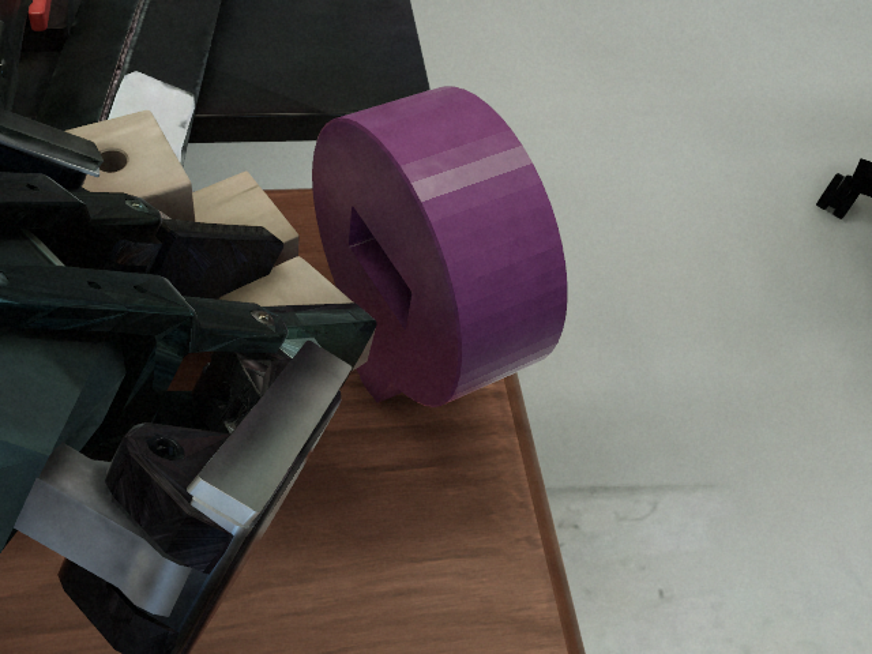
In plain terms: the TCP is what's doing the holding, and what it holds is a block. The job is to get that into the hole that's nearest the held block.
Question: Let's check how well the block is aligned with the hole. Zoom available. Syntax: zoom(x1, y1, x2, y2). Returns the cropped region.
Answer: zoom(260, 150, 530, 420)
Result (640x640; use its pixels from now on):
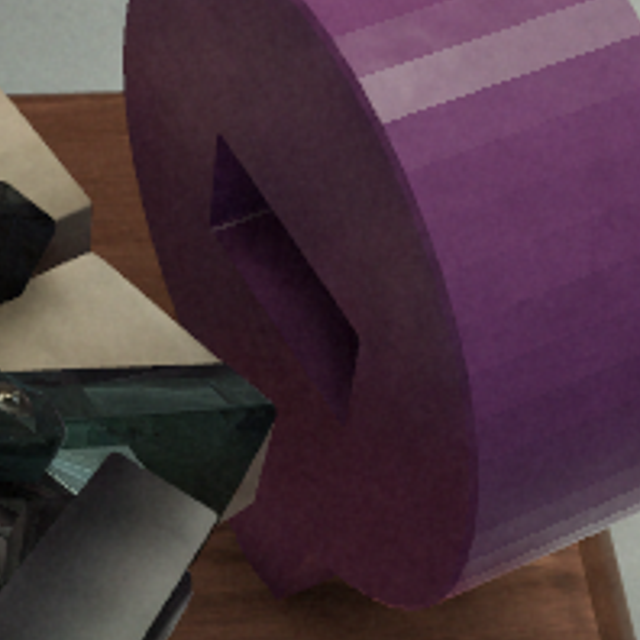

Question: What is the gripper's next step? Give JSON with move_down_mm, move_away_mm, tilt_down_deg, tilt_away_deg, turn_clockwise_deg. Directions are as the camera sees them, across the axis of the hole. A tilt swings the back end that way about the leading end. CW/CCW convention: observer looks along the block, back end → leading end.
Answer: {"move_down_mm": -5.6, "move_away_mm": -5.3, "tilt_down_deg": -6, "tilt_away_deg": 17, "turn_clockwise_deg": 4}

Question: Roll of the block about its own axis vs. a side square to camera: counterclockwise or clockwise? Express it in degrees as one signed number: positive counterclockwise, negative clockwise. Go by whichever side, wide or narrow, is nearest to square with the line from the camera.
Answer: 33

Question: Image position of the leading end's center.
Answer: [175, 374]

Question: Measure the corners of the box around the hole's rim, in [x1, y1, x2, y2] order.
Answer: [209, 129, 360, 429]

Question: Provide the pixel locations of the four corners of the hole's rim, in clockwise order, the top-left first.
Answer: [217, 129], [360, 337], [344, 429], [209, 226]

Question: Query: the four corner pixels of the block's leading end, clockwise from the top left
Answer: [93, 247], [282, 409], [257, 503], [77, 343]

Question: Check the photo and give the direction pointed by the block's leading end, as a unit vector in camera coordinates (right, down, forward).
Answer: [0.67, -0.41, 0.62]

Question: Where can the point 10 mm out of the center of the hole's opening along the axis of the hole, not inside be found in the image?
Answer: [198, 309]

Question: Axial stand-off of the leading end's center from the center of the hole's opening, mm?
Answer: 13 mm

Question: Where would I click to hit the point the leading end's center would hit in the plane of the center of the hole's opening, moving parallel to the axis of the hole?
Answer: [283, 333]

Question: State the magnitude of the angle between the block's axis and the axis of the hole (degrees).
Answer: 18
